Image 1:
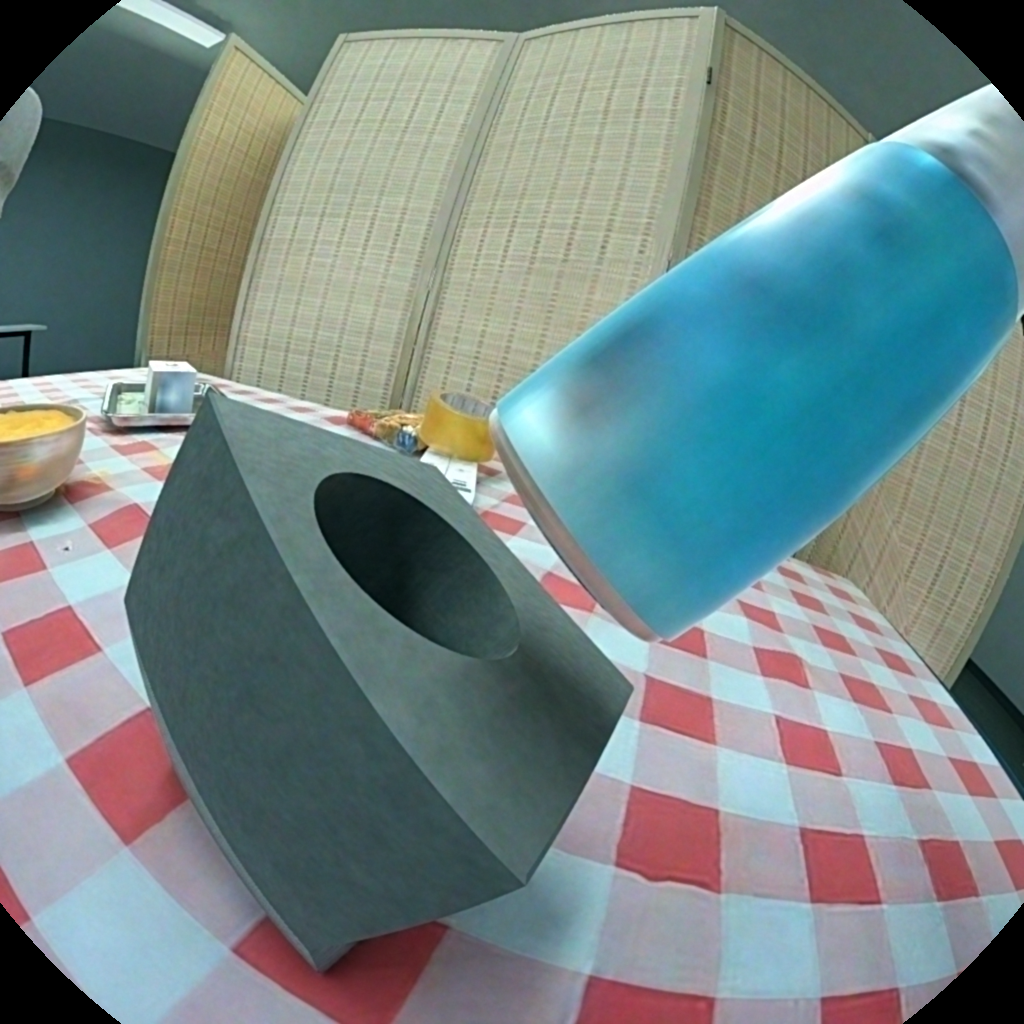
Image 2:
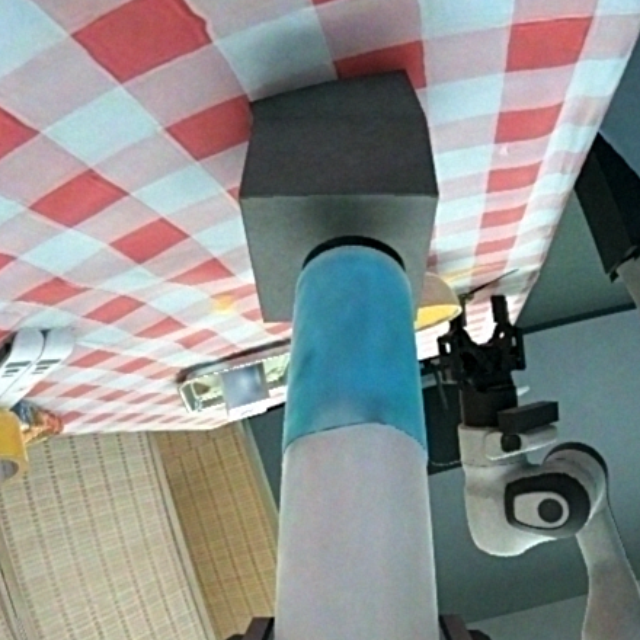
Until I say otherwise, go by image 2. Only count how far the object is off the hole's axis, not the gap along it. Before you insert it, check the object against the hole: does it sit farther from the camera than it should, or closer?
Closer

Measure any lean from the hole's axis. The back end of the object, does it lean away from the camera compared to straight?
No

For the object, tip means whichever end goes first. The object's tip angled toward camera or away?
away

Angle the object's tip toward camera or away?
toward
